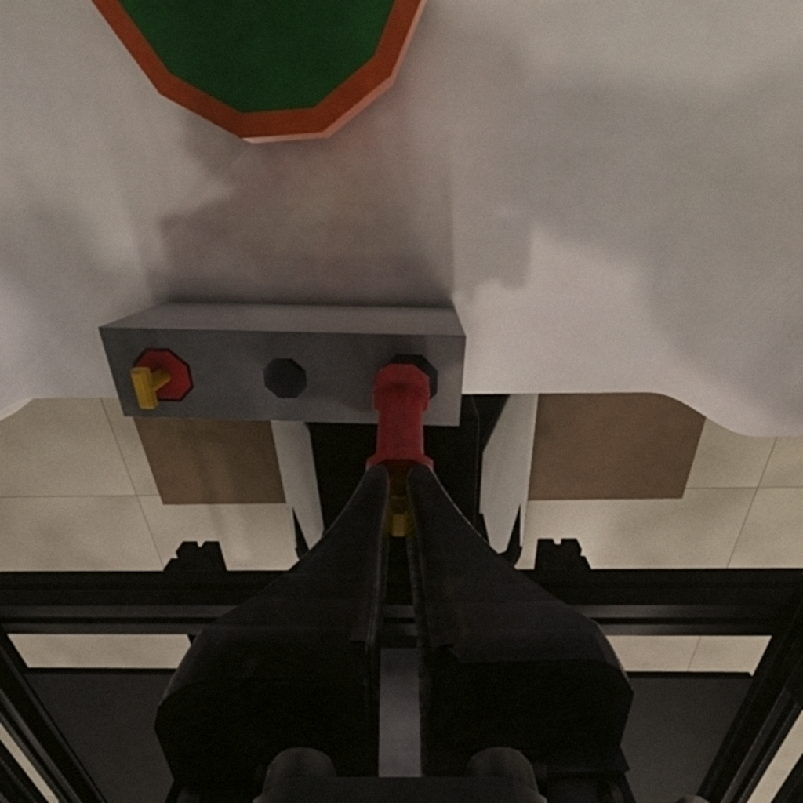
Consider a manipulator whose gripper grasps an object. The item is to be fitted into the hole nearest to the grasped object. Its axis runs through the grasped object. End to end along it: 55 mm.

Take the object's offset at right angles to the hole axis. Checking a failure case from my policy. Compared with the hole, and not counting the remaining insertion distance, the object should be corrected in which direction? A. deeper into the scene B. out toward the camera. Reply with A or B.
A
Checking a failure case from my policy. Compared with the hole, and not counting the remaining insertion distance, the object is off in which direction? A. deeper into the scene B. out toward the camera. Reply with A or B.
B
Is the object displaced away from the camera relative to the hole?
No
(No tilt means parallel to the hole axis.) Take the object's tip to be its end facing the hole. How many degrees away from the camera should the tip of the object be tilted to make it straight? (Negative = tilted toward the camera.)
21°
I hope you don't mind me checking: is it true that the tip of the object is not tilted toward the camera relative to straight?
No
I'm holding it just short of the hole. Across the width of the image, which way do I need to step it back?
To the right.
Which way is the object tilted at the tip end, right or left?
Left
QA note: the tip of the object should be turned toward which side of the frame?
Right
